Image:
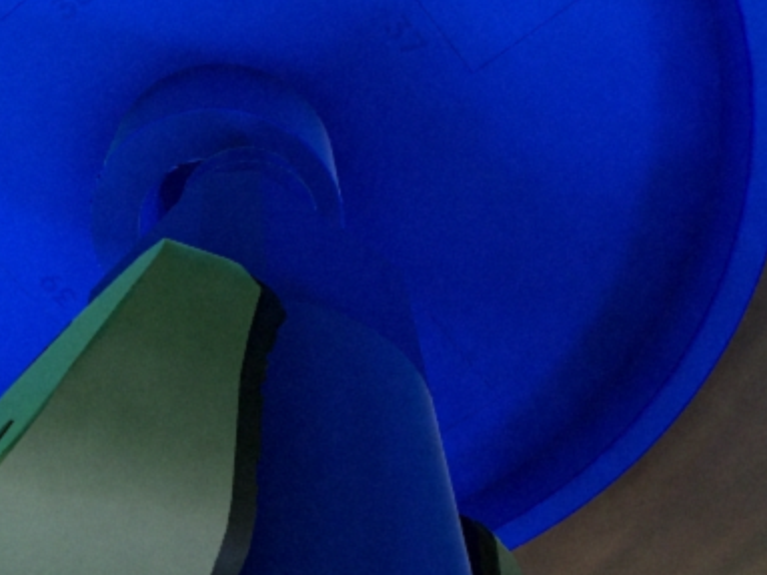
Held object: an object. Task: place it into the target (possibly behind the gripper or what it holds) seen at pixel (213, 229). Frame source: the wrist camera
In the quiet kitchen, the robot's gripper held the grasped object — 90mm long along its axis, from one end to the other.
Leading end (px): [247, 187]
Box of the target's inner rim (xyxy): [138, 159, 288, 296]
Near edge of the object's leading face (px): [251, 141]
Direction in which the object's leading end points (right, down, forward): [0.03, -0.51, 0.86]
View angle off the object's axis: 35°
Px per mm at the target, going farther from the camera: 5.3
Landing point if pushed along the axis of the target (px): [247, 175]
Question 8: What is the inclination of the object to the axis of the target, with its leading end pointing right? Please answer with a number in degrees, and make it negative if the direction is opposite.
-2
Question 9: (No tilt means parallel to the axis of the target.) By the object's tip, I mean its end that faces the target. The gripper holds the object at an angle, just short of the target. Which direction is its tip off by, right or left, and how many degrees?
Left, 2 degrees
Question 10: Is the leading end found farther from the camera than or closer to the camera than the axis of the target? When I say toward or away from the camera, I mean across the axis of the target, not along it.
Closer
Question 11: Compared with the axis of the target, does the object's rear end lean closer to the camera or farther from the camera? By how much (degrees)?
Farther, 11°
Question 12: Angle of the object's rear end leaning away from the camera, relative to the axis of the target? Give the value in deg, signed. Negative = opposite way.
+11
